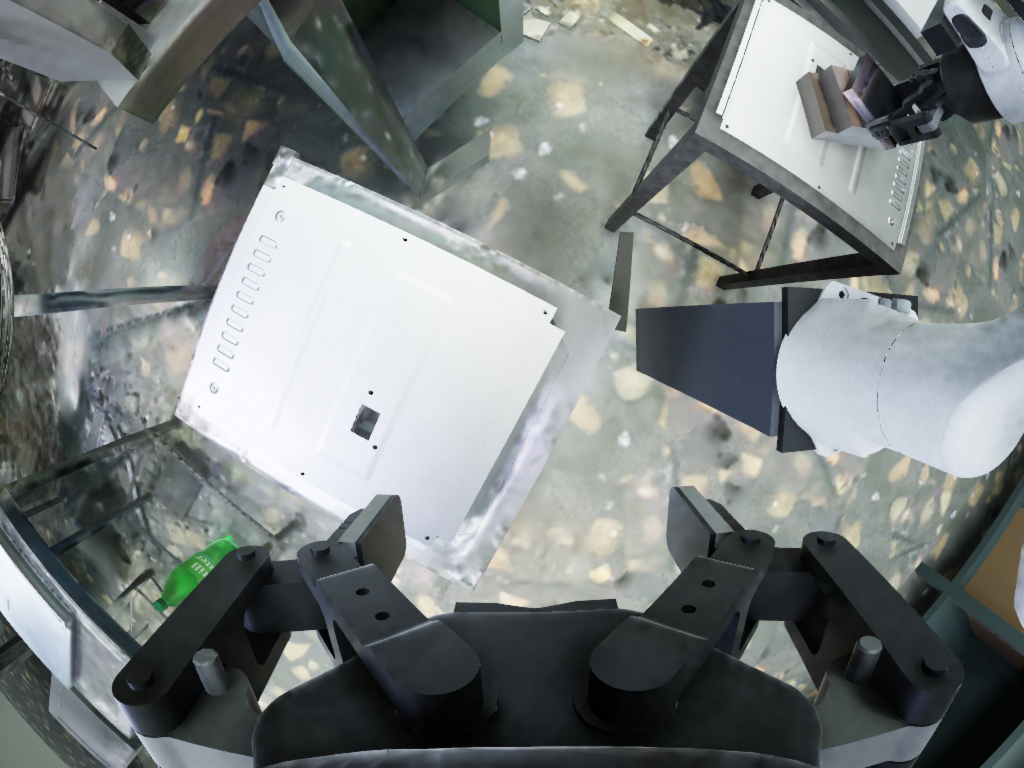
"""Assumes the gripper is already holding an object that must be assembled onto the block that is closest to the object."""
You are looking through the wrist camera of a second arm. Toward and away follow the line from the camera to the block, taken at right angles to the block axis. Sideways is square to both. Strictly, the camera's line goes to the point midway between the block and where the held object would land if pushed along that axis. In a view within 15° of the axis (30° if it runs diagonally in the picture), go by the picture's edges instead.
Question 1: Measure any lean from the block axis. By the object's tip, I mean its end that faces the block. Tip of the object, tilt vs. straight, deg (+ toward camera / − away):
2°
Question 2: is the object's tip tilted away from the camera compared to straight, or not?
no
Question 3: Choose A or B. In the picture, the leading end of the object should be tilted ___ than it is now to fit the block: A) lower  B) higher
A
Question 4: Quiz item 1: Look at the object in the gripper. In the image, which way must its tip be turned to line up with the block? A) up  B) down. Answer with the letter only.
B
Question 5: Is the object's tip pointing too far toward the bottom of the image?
No
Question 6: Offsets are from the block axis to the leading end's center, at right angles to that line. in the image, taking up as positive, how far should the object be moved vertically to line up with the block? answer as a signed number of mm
+5 mm
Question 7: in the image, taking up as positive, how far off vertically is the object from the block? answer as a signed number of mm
-5 mm
